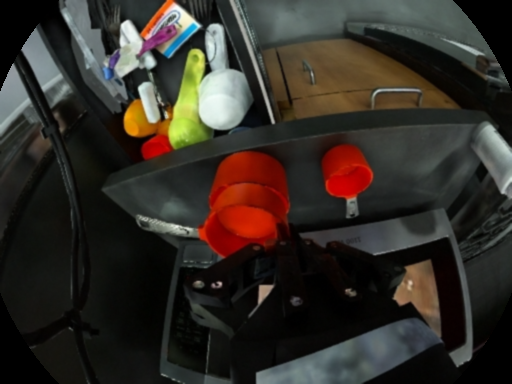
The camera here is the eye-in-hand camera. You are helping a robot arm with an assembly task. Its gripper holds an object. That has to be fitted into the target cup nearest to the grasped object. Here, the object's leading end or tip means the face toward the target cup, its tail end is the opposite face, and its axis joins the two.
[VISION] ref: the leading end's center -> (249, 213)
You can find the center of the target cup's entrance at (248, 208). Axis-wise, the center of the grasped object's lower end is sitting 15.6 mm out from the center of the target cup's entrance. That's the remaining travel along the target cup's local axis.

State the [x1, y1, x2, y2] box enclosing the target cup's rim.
[210, 183, 287, 225]

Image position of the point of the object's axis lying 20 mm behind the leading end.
(247, 227)

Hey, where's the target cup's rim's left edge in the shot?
(210, 204)

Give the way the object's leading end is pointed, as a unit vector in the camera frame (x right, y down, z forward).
[0.08, -0.55, 0.83]

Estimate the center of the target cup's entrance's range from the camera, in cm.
20.6 cm

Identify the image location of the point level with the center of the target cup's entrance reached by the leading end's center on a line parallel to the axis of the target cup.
(250, 200)

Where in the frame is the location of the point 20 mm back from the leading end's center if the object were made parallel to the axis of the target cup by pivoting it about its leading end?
(248, 231)

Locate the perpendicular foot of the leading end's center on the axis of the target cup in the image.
(247, 220)

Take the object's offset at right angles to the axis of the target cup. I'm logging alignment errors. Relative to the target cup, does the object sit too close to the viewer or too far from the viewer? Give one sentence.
It sits too close to the viewer.

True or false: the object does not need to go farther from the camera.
False

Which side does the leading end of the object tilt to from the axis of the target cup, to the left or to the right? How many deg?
3° right

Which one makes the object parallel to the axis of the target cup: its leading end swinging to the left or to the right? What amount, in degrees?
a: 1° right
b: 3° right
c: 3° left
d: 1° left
c

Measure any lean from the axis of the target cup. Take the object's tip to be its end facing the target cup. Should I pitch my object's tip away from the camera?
No.

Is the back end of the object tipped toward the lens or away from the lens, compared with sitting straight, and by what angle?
Toward the lens, 19°
